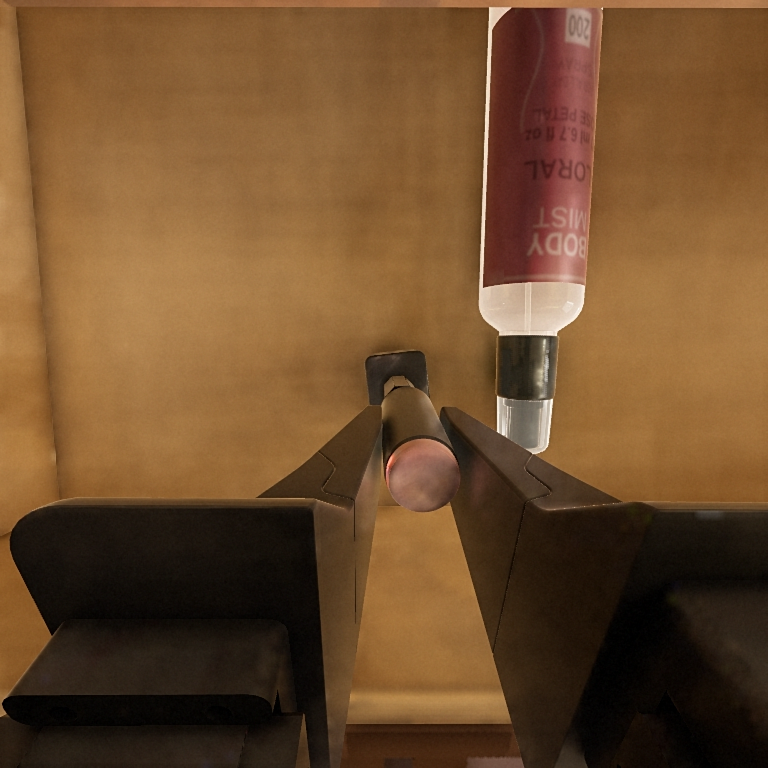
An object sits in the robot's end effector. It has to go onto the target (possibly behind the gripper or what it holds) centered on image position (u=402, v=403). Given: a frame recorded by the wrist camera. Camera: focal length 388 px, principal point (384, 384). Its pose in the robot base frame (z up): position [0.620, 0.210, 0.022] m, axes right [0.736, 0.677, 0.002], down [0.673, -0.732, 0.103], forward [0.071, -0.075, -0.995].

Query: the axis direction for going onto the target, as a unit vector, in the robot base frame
[0.00, 0.00, -1.00]

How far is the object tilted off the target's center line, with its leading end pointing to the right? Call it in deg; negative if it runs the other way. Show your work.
Leading end at (406, 412)
30 mm back along its center line: (415, 448)
If it were straight, that would be at (414, 434)
The difference has a component of 2.1 px to the right
At about 4.07 px/mm, that's 2.1 / 4.07 = 0.5 mm
Its tail end leans asin(0.5 / 30) = 1° that way, so its leading end points to the left
Final answer: -1

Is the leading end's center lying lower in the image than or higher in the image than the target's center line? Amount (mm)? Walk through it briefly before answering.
Leading end at (406, 412), target at (402, 403)
Gap along the axis ≈ 4.8 mm
Pushed straight on, it lands at (405, 410)
Its miss has a component of 6.1 px toward the bottom of the picture
Scale that way ≈ 2.96 px/mm
Offset = 6.1 / 2.96 = 2.1 mm
Final answer: 2.1 mm lower

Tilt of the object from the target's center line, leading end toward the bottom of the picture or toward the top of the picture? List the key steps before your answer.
Leading end at (406, 412)
30 mm back along its center line: (415, 448)
If it were straight, that would be at (414, 434)
The difference has a component of 14.6 px toward the bottom of the picture
At about 3.99 px/mm, that's 14.6 / 3.99 = 3.7 mm
Its tail end leans asin(3.7 / 30) = 7° that way, so its leading end points toward the top of the picture
Final answer: up

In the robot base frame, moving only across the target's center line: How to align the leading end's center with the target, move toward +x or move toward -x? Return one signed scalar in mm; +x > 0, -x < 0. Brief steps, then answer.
Move to the right ≈ -1.0 mm, along [0.74, 0.68, 0.00]
Move toward the bottom of the picture ≈ -2.1 mm, along [0.68, -0.74, 0.00]
x: -1.0 × 0.74 + -2.1 × 0.68 = -2.2 mm
Final answer: -2.2

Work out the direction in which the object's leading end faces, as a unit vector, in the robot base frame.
[-0.10, 0.08, -0.99]
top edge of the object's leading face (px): (407, 386)
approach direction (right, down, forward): [0.00, -0.10, 0.99]
